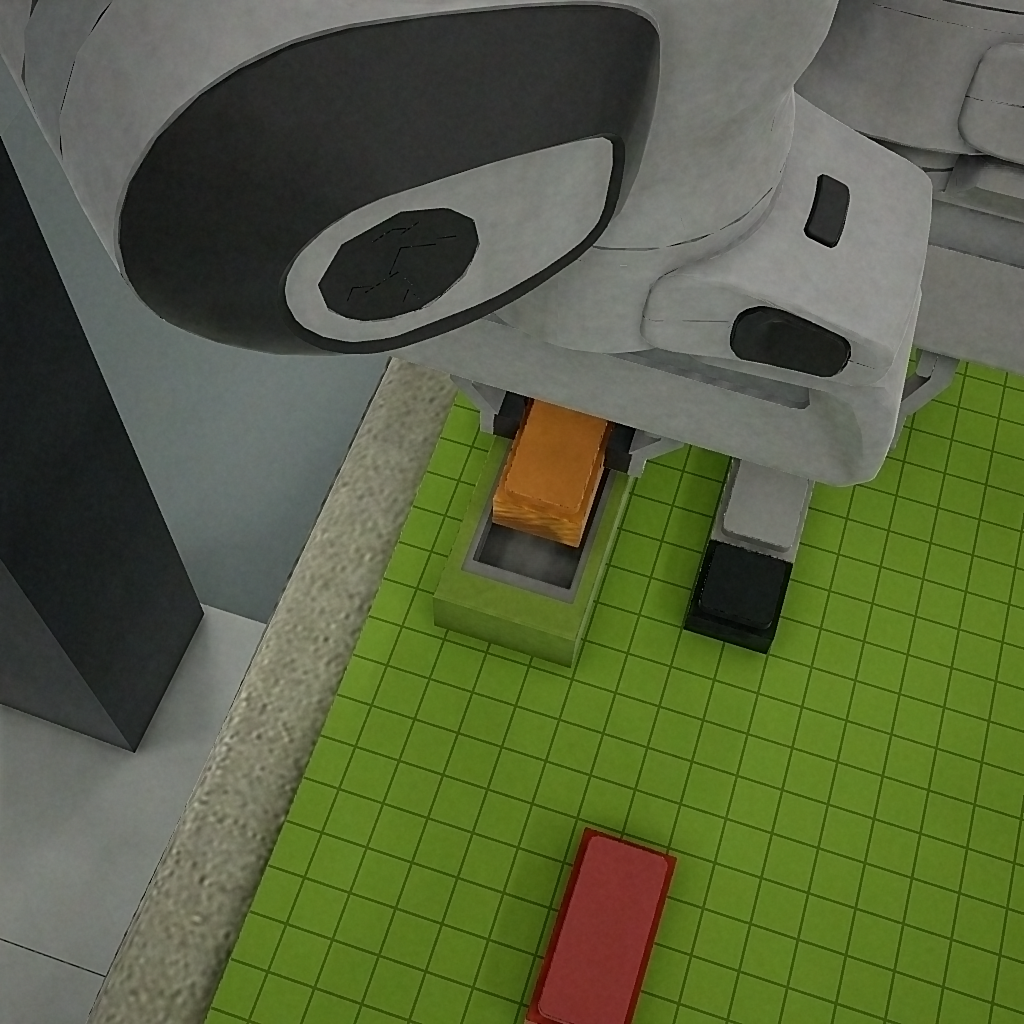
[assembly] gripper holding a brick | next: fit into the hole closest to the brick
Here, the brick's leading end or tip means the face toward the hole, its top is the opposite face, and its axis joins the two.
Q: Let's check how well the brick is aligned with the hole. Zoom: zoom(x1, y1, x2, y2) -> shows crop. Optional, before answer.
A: zoom(330, 200, 770, 640)
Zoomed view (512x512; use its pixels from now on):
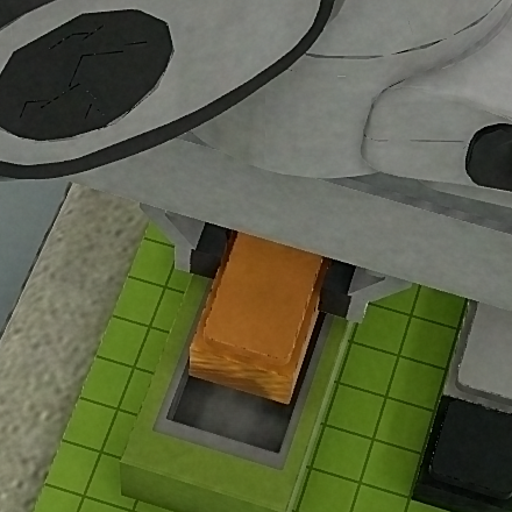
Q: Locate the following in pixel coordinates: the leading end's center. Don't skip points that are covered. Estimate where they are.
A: (268, 301)
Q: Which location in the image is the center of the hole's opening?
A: (255, 342)
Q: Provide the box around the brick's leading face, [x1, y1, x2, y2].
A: [188, 204, 345, 405]
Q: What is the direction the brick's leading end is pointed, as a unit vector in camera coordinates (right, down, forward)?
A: [-0.02, 0.43, 0.90]
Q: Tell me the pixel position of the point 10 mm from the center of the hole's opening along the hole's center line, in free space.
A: (257, 327)
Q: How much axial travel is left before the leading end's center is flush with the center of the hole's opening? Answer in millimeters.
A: 8 mm
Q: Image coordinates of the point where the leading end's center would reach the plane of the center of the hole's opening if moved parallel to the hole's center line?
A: (267, 313)
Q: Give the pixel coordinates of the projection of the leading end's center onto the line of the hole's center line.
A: (256, 330)
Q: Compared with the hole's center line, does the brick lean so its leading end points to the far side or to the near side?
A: Far side
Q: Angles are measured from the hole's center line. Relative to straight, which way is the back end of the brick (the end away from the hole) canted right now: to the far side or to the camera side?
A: Camera side
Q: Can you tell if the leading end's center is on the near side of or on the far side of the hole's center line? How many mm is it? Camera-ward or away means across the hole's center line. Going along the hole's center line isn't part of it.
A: Far side, 11 mm
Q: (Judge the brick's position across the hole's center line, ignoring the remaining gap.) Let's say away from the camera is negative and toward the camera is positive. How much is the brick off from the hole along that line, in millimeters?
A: -11 mm
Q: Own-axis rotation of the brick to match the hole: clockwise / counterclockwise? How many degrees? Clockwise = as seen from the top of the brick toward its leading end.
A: Clockwise, 1°
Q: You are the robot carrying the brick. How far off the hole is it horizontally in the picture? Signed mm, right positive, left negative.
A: +3 mm
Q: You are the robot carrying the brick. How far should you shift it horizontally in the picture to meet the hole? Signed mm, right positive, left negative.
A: -3 mm
